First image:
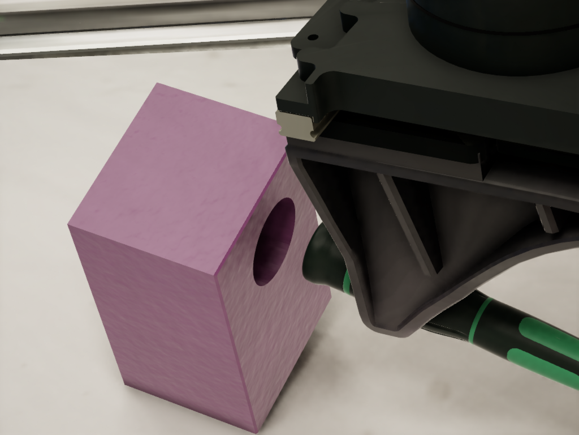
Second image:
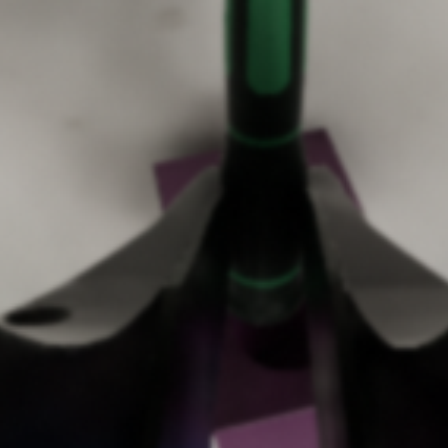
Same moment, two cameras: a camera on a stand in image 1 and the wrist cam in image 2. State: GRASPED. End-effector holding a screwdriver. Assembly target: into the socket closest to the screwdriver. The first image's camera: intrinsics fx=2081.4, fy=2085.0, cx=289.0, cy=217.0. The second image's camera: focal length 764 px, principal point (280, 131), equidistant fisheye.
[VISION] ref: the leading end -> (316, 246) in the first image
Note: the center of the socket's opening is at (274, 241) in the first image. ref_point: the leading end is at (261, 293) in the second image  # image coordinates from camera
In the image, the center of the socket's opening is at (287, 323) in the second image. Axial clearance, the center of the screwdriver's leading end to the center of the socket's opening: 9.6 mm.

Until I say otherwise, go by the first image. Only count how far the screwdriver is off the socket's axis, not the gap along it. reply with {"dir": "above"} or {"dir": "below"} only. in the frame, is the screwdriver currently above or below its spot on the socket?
{"dir": "above"}
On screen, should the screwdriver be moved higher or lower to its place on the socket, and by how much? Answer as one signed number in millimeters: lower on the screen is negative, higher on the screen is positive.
-2.5 mm
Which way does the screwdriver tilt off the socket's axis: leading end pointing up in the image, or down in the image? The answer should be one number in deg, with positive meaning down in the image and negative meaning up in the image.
-5
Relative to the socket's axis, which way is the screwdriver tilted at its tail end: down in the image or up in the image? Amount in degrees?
down, 5 degrees
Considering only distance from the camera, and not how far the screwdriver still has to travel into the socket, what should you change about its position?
Move it closer to the camera
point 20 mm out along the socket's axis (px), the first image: (343, 265)
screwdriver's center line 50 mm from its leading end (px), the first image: (487, 323)
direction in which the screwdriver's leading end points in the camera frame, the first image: [-0.86, -0.39, 0.33]
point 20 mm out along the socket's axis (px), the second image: (285, 272)
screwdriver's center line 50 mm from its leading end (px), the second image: (264, 111)
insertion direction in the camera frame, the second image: [0.04, 0.72, 0.70]
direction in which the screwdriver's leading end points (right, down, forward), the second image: [-0.03, 0.76, 0.65]
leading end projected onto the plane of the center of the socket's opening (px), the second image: (264, 316)
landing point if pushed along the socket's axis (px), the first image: (283, 234)
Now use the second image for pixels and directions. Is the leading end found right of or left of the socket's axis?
left
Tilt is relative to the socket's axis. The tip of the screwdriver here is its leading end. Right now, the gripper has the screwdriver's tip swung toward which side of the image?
Left
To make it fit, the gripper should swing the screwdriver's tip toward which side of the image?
Right
